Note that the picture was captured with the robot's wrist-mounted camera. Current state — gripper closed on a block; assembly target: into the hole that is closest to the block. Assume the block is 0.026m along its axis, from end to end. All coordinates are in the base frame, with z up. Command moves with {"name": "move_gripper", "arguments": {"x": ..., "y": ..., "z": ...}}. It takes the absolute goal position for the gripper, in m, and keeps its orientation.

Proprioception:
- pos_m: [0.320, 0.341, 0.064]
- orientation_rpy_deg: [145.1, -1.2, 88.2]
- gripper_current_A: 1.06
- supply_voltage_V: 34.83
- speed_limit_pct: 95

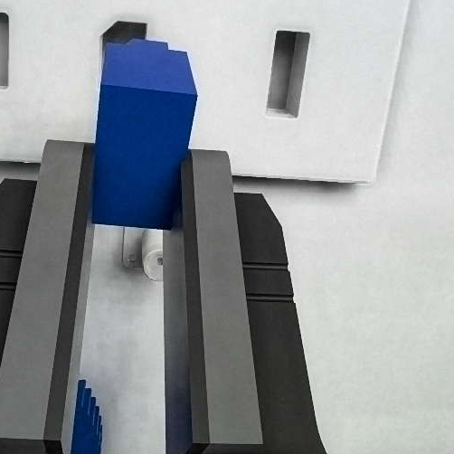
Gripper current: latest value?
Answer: 1.06 A
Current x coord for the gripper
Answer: 0.320
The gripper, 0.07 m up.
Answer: {"name": "move_gripper", "arguments": {"x": 0.320, "y": 0.341, "z": 0.134}}
